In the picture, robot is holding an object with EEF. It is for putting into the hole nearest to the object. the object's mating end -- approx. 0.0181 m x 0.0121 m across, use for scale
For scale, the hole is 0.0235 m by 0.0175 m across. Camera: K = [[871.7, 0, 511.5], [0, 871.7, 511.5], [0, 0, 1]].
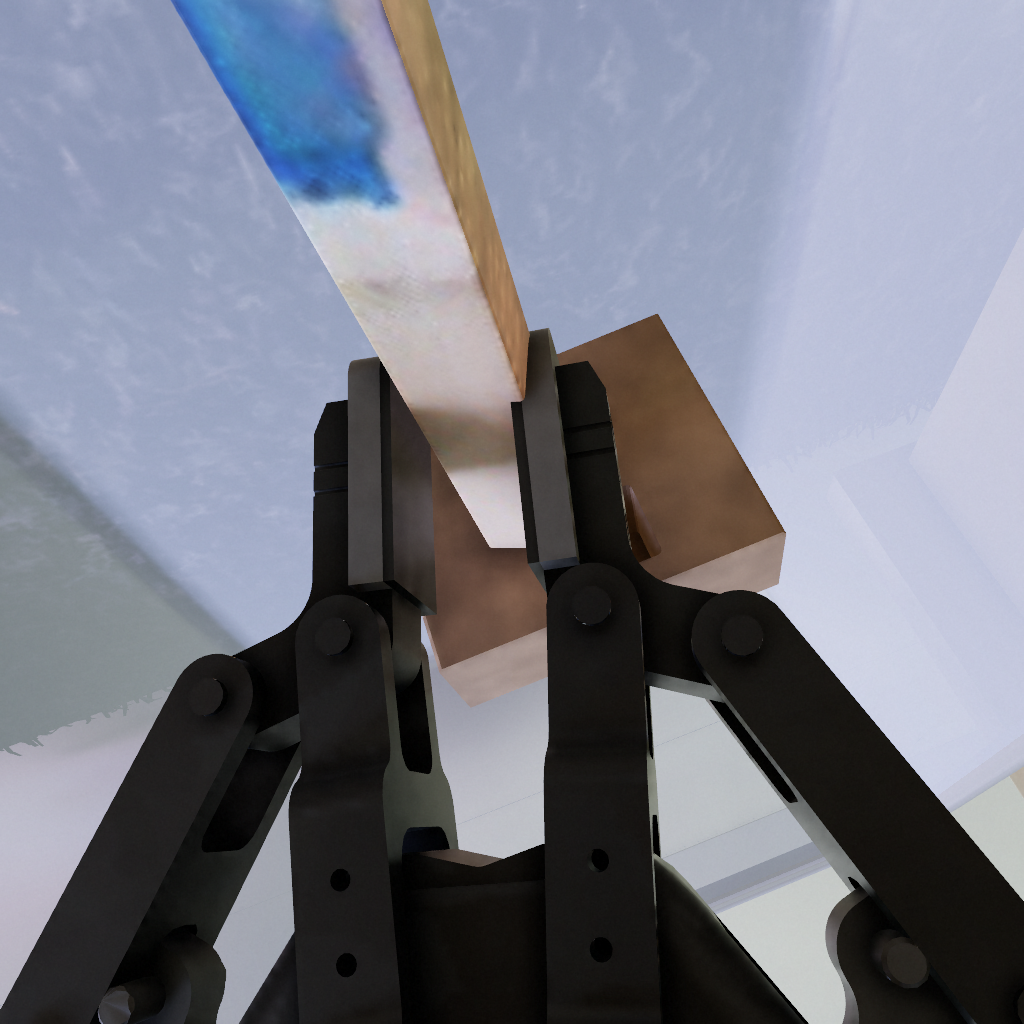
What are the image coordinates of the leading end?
(534, 522)
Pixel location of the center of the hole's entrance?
(592, 538)
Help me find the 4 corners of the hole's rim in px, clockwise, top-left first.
(525, 525), (629, 483), (663, 552), (553, 596)
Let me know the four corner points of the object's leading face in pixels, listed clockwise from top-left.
(494, 496), (580, 495), (577, 549), (489, 549)
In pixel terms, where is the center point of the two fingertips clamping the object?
(466, 409)
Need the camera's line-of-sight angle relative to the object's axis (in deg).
26.5
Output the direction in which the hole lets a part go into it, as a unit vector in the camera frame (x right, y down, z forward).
[0.20, 0.47, 0.86]
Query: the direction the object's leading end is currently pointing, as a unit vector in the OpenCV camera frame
[0.20, 0.42, 0.89]
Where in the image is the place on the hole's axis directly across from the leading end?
(590, 531)
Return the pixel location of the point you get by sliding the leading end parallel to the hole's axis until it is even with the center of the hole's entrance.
(537, 529)
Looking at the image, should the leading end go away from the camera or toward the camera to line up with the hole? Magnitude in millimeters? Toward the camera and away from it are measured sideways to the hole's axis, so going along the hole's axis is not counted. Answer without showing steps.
6.1 mm toward
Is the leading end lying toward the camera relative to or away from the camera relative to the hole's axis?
Away
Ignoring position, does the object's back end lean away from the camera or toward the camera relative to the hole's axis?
Toward
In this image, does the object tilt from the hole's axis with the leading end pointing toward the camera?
No
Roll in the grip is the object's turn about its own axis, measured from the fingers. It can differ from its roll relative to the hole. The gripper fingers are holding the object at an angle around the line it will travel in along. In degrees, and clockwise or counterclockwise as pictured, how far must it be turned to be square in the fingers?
8.2 degrees, counterclockwise
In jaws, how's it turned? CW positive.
+8.2°
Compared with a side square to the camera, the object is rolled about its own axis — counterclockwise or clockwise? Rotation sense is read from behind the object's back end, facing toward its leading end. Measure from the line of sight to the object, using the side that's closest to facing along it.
Clockwise
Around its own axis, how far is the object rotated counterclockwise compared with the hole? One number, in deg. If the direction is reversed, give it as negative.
-24.2
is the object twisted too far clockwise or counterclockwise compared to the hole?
clockwise
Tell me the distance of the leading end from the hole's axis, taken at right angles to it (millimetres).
11.8
